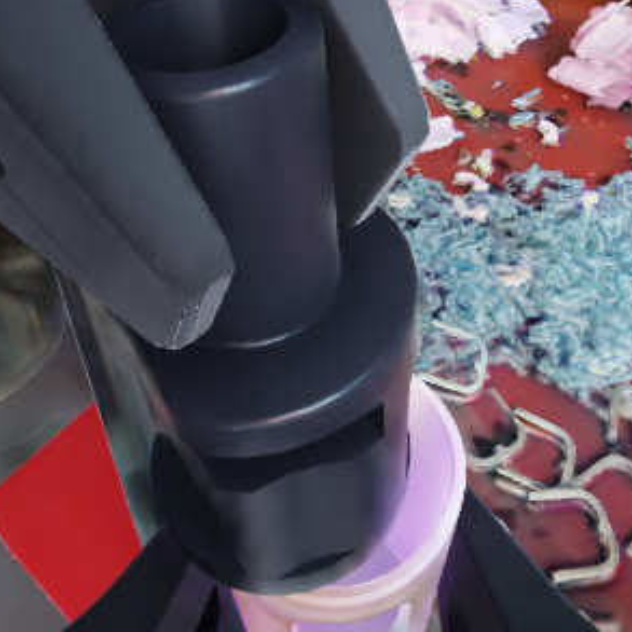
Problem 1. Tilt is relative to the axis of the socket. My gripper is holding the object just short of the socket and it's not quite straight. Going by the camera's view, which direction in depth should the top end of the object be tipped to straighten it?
Toward the camera
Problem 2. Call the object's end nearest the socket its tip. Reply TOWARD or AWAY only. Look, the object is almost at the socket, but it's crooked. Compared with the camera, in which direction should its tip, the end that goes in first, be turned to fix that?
AWAY
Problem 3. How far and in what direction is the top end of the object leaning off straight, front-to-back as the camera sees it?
2° away from the camera
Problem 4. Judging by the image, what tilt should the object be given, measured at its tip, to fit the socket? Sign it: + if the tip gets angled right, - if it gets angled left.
-2°
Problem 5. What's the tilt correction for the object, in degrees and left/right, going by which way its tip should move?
2° left
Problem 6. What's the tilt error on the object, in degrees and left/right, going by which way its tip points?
2° right
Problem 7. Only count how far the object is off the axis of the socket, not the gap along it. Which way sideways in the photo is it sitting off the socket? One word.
left
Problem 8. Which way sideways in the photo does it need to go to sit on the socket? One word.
right
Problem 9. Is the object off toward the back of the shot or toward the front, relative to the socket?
Toward the front
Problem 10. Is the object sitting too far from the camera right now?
No
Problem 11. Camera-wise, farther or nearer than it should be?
Nearer
